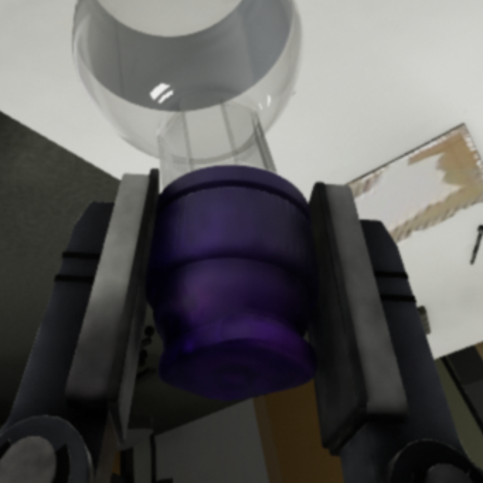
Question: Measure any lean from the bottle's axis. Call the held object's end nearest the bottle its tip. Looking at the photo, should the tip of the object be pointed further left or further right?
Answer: It should be pointed further left.
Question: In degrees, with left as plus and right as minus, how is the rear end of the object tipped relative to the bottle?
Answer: +11°
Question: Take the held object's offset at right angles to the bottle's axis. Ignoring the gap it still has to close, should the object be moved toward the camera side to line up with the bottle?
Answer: No
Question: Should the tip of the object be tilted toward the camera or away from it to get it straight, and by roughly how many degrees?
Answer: Toward the camera, 6°
